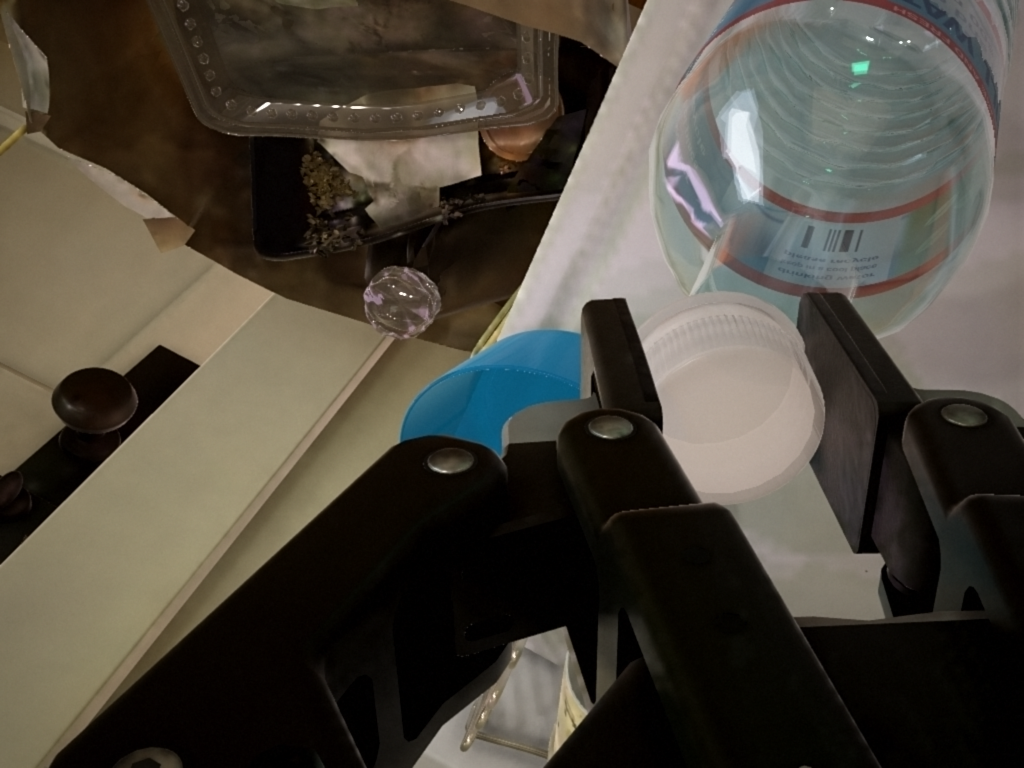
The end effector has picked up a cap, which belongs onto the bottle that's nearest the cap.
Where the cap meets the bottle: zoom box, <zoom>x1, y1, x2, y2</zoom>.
<zoom>540, 250, 900, 610</zoom>
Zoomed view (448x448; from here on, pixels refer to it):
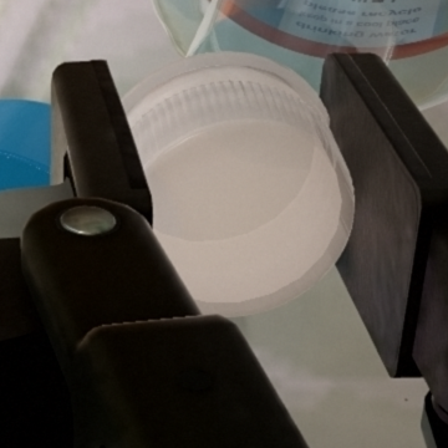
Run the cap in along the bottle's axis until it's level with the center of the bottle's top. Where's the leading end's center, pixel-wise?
[242, 87]
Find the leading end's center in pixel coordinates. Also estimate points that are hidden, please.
[213, 157]
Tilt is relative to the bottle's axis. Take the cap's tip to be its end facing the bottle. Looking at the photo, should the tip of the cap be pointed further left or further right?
It should be pointed further right.
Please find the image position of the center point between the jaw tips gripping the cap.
[209, 129]
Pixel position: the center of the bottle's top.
[276, 93]
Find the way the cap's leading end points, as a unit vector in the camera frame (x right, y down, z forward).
[-0.02, -0.51, 0.86]
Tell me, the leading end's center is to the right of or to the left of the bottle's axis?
Left
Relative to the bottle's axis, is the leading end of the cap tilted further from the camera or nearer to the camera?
Further
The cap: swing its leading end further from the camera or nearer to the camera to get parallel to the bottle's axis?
Nearer
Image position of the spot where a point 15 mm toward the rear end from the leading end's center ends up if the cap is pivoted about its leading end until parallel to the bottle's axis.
[182, 234]
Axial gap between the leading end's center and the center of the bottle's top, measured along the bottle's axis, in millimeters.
15.6 mm
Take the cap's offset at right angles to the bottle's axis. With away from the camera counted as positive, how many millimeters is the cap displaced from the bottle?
1.1 mm
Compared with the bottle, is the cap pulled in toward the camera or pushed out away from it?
Pushed out
